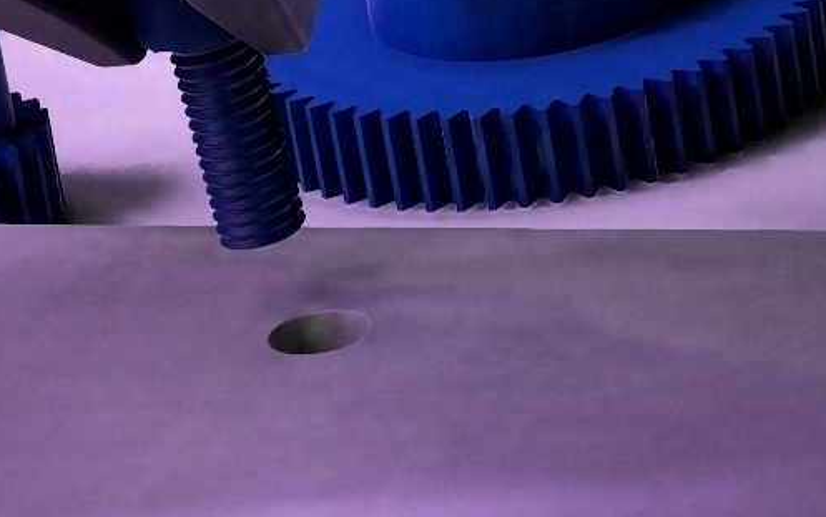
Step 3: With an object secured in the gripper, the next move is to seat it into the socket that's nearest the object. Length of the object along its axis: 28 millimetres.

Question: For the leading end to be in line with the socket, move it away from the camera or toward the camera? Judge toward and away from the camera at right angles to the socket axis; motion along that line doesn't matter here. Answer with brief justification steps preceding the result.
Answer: Leading end at (263,231), socket at (319,331)
Gap along the axis ≈ 5.7 mm
Pushed straight in, it lands at (273,288)
Its miss has a component of 50.2 px away from the camera
Scale that way ≈ 4.41 px/mm
Offset = 50.2 / 4.41 = 11.4 mm
Answer: toward
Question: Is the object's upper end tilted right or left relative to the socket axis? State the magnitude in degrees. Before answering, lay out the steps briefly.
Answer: Leading end at (263,231)
20 mm back along its center line: (209,26)
If it were straight, that would be at (224,25)
The difference has a component of 15.5 px left
At about 11.28 px/mm, that's 15.5 / 11.28 = 1.4 mm
Its upper end leans asin(1.4 / 20) = 4° that way, so its leading end points right
Answer: left, 4°
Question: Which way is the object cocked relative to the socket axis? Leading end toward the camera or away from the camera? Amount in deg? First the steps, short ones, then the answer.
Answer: Leading end at (263,231)
20 mm back along its center line: (209,26)
If it were straight, that would be at (224,25)
The difference has a component of 2.4 px away from the camera
At about 3.93 px/mm, that's 2.4 / 3.93 = 0.6 mm
Its upper end leans asin(0.6 / 20) = 2° that way, so its leading end points toward the camera
Answer: toward, 2°
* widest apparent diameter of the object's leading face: 90 px
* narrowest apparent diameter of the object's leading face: 32 px
